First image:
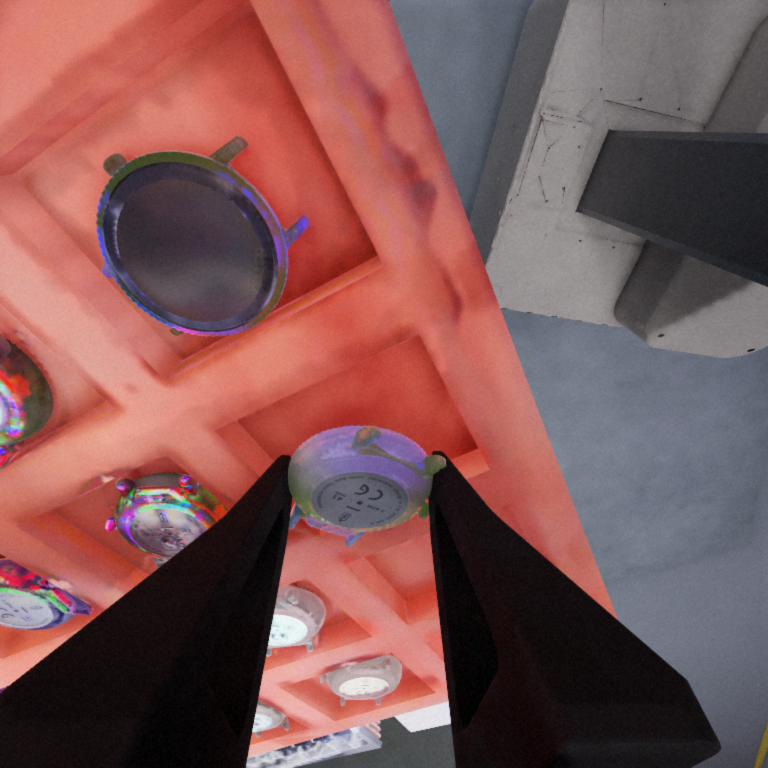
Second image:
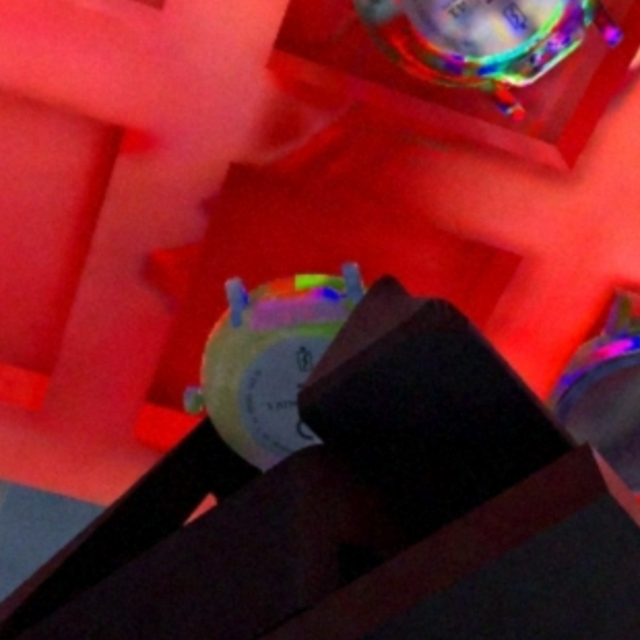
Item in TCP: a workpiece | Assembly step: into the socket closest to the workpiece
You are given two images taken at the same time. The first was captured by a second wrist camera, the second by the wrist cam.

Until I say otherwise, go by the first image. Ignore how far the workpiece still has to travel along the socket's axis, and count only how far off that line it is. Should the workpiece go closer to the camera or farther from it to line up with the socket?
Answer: Closer
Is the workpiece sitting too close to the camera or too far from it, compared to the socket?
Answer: Too far
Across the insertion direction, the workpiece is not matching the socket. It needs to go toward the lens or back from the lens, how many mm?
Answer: Toward the lens, 0.9 mm.
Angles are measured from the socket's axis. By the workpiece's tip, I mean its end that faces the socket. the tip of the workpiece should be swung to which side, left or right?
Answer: left
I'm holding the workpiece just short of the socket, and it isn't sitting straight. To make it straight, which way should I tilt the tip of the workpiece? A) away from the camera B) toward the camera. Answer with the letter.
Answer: A
